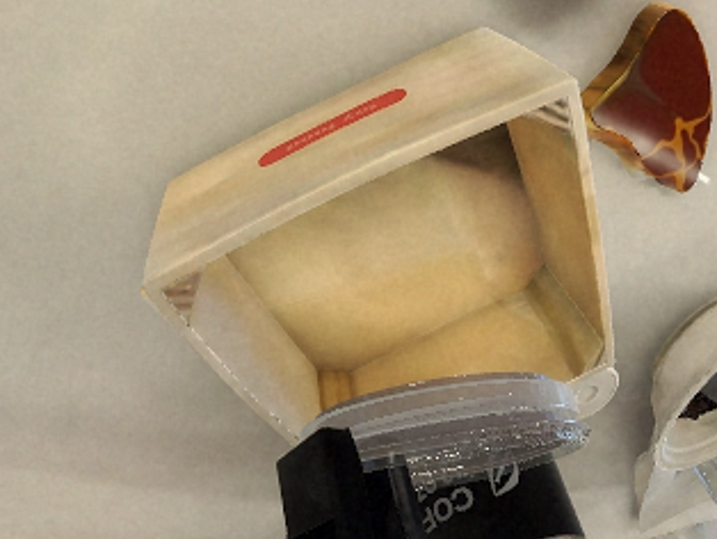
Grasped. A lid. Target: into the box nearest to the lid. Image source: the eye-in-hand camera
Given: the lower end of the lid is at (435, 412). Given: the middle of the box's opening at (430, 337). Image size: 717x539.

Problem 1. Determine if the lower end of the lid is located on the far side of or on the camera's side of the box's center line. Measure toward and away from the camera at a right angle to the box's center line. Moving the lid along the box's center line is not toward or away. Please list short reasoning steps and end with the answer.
Leading end at (435, 412), box at (430, 337)
Gap along the axis ≈ 34.2 mm
Pushed straight in, it lands at (405, 331)
Its miss has a component of 14.1 px towards the camera
Scale that way ≈ 2.14 px/mm
Offset = 14.1 / 2.14 = 6.6 mm
Answer: camera's side
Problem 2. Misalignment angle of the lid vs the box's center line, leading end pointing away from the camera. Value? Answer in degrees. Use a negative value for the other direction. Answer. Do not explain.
-23
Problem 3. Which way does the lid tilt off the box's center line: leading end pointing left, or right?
right
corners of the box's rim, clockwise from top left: (157, 287), (564, 95), (607, 362), (344, 482)
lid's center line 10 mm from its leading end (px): (441, 447)
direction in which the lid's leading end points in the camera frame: [-0.15, -0.86, 0.48]
